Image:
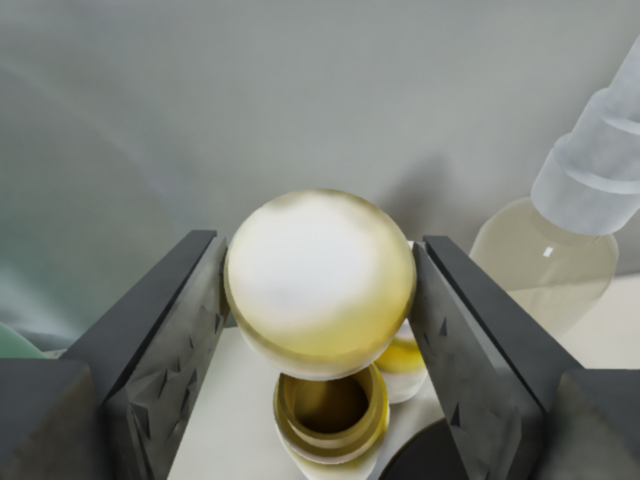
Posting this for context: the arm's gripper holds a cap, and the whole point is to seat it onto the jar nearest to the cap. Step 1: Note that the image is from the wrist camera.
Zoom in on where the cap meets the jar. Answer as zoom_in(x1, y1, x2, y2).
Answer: zoom_in(150, 130, 480, 460)
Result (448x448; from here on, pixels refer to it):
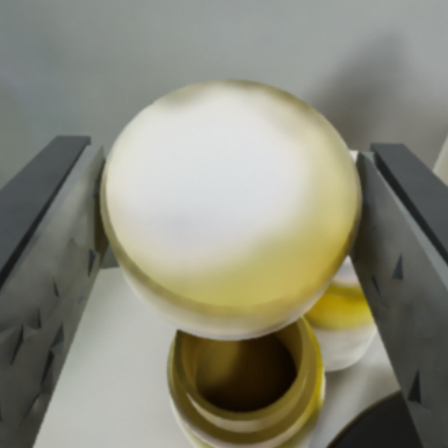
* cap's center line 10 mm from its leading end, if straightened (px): [223, 183]
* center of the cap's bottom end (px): [228, 223]
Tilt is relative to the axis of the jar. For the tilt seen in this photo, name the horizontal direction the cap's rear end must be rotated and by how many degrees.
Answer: Left, 4°
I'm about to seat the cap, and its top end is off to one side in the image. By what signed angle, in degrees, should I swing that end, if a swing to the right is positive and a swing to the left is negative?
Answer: -4°
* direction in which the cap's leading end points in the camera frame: [-0.03, 0.49, 0.87]
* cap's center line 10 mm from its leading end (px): [231, 194]
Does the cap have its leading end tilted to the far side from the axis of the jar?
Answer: yes
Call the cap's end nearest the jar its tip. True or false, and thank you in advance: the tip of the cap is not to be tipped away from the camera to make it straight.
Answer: True
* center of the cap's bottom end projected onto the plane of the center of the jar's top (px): [241, 318]
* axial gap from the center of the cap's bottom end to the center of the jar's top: 37.2 mm
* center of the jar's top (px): [241, 345]
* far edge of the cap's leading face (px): [216, 128]
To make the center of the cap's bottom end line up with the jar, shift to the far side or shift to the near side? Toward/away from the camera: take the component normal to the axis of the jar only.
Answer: near side
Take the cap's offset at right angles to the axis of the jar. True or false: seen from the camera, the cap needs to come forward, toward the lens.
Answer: True
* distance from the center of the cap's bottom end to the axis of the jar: 5.3 mm
